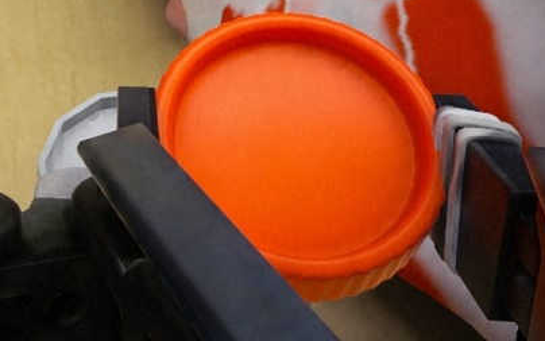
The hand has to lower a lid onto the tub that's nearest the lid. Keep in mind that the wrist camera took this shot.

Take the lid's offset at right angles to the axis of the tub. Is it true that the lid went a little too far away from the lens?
No
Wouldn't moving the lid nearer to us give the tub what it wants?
No
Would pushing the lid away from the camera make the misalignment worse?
No
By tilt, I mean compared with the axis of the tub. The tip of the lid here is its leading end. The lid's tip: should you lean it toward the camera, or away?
toward
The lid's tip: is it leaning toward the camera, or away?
away
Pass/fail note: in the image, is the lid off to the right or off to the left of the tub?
Off to the right
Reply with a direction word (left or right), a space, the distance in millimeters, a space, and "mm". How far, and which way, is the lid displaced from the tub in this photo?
right 24.1 mm
